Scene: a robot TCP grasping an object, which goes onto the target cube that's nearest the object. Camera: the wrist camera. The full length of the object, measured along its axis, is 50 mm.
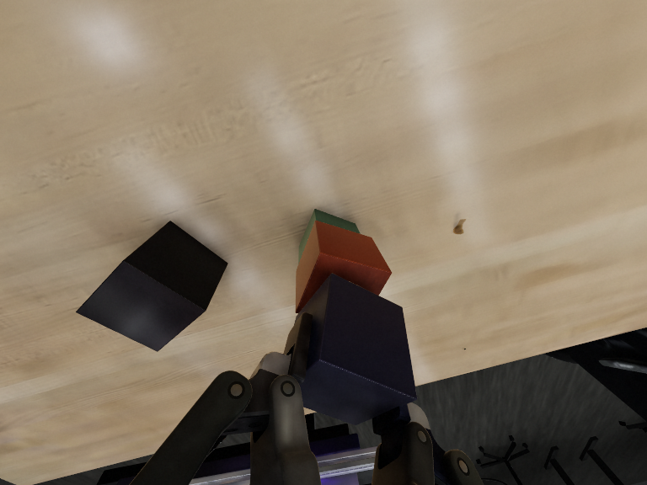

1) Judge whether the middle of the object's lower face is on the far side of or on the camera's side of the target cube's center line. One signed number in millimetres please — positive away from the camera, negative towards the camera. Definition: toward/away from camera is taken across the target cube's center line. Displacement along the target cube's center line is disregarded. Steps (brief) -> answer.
Leading end at (346, 311), target cube at (342, 293)
Gap along the axis ≈ 9.4 mm
Pushed straight on, it lands at (343, 301)
Its miss has a component of 7.9 px away from the camera
Scale that way ≈ 1.14 px/mm
Offset = 7.9 / 1.14 = 6.9 mm
So: 6.9

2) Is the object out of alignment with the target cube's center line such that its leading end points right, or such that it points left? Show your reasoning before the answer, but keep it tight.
Leading end at (346, 311)
50 mm back along its center line: (339, 398)
If it were straight, that would be at (364, 390)
The difference has a component of 26.5 px left
At about 2.14 px/mm, that's 26.5 / 2.14 = 12.4 mm
Its rear end leans asin(12.4 / 50) = 14° that way, so its leading end points right
So: right

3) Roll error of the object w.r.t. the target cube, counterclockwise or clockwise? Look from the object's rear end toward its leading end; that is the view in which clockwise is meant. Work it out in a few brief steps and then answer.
Across its leading end, its midline runs from (312, 296) to (378, 326)
Matched to the target cube, that would run from (310, 299) to (380, 323)
So it's rolled about 8° clockwise
So: clockwise

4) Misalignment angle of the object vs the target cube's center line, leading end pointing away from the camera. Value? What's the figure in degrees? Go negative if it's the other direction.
-6

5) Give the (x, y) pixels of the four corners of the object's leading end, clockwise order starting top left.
(331, 272), (402, 306), (357, 342), (296, 315)

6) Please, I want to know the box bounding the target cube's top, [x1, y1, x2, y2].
[294, 252, 393, 327]

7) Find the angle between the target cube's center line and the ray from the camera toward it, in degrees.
41

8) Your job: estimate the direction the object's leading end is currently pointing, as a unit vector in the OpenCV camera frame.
[0.13, -0.59, 0.79]
